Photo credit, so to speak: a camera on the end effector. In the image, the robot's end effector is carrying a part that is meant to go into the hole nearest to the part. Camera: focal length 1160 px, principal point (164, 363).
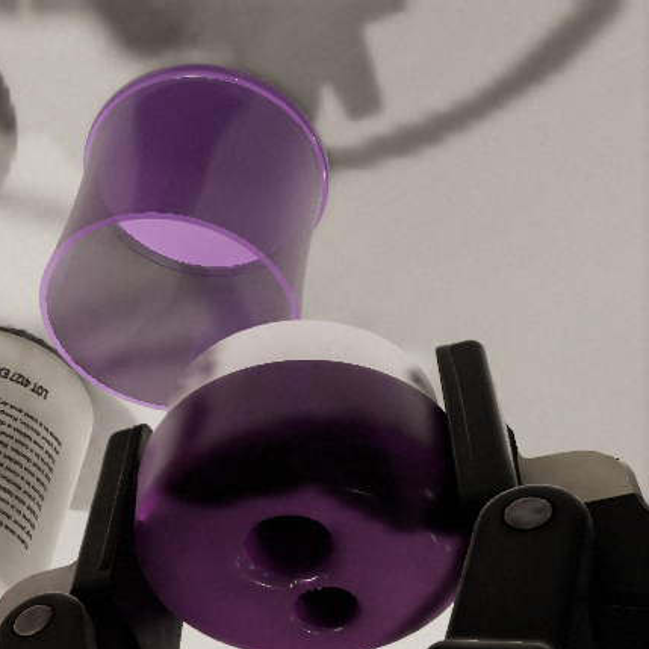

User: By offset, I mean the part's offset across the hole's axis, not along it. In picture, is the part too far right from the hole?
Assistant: Yes
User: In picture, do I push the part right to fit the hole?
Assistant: No
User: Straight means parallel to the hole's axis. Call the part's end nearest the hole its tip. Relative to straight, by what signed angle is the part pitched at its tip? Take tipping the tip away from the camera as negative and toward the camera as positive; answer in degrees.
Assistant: -4.8°
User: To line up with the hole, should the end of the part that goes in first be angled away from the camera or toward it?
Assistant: toward
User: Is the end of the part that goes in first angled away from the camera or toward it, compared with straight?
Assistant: away
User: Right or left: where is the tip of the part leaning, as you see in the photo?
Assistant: left
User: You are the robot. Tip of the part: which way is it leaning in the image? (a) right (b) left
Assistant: b
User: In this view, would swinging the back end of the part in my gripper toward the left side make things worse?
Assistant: No
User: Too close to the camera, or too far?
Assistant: Too close.
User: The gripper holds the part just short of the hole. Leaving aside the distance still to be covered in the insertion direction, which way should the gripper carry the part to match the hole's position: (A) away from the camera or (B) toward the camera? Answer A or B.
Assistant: A
